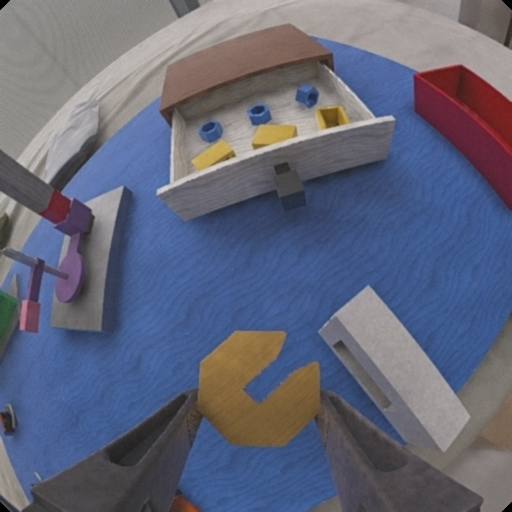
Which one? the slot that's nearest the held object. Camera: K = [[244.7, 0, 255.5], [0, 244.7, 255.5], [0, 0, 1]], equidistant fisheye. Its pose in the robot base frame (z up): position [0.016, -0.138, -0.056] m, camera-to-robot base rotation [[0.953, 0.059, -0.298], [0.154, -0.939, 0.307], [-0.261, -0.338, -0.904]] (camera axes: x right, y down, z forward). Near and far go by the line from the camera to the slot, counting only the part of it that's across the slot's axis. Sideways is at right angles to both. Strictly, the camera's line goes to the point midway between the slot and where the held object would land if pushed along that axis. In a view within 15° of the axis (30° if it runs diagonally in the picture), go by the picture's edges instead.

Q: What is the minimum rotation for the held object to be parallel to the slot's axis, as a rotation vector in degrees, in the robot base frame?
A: [-2, -2, -9]
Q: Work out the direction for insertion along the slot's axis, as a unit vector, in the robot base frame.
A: [0.68, 0.68, -0.28]
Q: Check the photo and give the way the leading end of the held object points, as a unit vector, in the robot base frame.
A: [0.55, 0.79, -0.27]
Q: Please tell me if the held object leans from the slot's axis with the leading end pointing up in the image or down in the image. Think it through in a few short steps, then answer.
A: Leading end at [299, 349]
30 mm back along its center line: [244, 402]
If it were straight, that would be at [235, 392]
The difference has a component of 12.5 px down in the image
At about 2.52 px/mm, that's 12.5 / 2.52 = 5.0 mm
Its back end leans asin(5.0 / 30) = 10° that way, so its leading end points up in the image
Final answer: Up
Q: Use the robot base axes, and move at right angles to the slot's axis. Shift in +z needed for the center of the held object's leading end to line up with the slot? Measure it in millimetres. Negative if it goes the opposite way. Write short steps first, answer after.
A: Move down in the image ≈ 28.6 mm, along [0.72, -0.68, 0.11]
Move away from the camera ≈ 17.6 mm, along [-0.12, -0.28, -0.95]
z: 28.6 × 0.11 + 17.6 × -0.95 = -13.6 mm
Final answer: -13.6
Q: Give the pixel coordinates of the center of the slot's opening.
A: [364, 378]
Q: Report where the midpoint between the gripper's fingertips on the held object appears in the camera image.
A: [259, 403]
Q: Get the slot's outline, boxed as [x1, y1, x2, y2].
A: [332, 339, 398, 412]
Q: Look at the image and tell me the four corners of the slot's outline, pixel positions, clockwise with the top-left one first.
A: [332, 345], [340, 339], [398, 412], [384, 410]
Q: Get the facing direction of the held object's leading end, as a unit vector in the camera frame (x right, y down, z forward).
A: [0.72, -0.62, 0.32]
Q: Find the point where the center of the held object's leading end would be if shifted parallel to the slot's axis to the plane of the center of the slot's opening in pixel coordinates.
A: [334, 322]
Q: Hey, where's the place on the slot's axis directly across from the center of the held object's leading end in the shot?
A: [334, 404]
